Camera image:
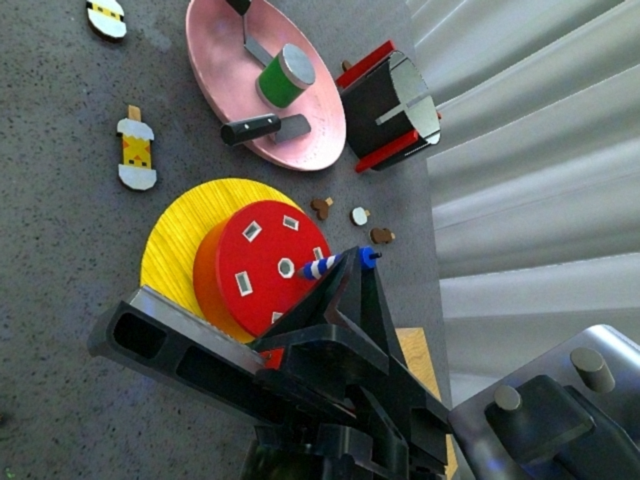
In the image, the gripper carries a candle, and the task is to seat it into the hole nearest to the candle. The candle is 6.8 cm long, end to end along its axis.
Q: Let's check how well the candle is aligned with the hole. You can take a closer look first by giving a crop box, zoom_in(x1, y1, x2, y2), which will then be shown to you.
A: zoom_in(260, 230, 360, 330)
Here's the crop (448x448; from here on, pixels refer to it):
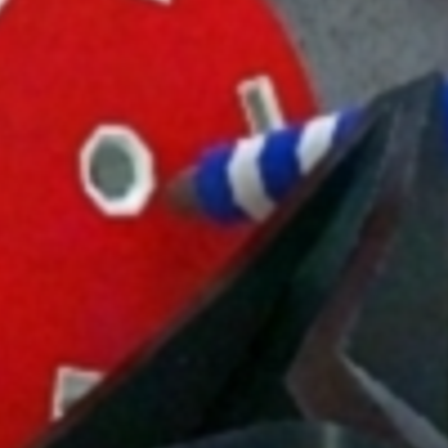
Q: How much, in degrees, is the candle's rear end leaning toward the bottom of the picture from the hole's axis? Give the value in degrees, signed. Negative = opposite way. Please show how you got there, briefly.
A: Leading end at [176, 198]
20 mm back along its center line: [264, 177]
If it were straight, that would be at [264, 176]
The difference has a component of 0.9 px toward the bottom of the picture
At about 6.87 px/mm, that's 0.9 / 6.87 = 0.1 mm
Its rear end leans asin(0.1 / 20) = 0° that way
So: 0
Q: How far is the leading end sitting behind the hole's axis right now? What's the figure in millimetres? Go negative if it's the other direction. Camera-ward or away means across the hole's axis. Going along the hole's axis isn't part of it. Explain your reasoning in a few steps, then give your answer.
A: Leading end at [176, 198], hole at [118, 170]
Gap along the axis ≈ 8.7 mm
Pushed straight in, it lands at [141, 207]
Its miss has a component of 12.7 px away from the viewer
Scale that way ≈ 4.85 px/mm
Offset = 12.7 / 4.85 = 2.6 mm
So: 2.6
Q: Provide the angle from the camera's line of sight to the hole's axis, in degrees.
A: 39°
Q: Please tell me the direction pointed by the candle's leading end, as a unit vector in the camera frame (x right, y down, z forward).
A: [-0.70, 0.24, 0.68]
